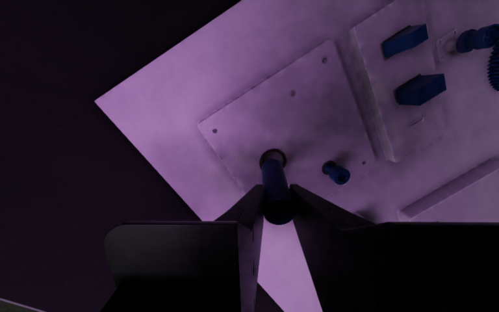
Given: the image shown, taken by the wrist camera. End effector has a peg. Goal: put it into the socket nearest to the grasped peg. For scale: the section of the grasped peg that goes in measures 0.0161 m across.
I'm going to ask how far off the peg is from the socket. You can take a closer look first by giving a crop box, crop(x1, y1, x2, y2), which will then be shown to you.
crop(240, 110, 340, 210)
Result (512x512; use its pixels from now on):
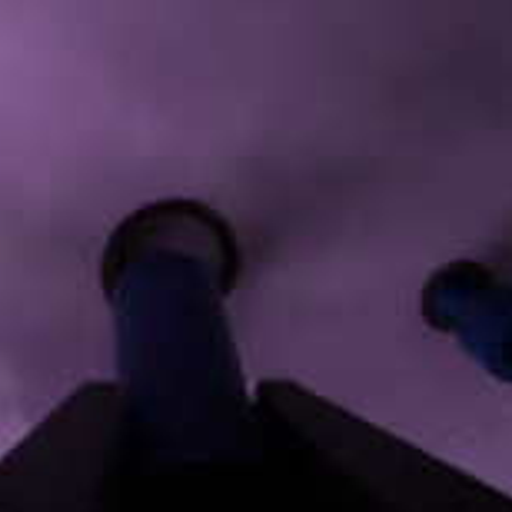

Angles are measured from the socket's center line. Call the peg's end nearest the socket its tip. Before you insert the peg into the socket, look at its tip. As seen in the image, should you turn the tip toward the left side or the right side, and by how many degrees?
The left side, 9.7 degrees

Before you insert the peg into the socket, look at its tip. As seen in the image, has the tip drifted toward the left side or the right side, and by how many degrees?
The right side, 9.7 degrees

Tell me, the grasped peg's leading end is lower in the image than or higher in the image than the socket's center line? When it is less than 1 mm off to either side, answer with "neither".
Lower

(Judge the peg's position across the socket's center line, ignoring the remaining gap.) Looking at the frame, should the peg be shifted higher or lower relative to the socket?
Higher

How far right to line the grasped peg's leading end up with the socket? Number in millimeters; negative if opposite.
2.5

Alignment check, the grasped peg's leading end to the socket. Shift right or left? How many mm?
Right, 2.5 mm

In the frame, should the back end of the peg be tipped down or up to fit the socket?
up

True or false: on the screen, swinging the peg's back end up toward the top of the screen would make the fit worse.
False
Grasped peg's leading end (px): (165, 298)
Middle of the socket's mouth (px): (169, 267)
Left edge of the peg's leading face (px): (110, 297)
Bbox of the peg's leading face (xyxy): [110, 249, 220, 345]
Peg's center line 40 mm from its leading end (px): (194, 470)
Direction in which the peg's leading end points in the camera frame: [0.03, -0.40, 0.91]
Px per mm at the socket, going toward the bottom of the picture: 6.1
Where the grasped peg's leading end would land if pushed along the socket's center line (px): (153, 281)
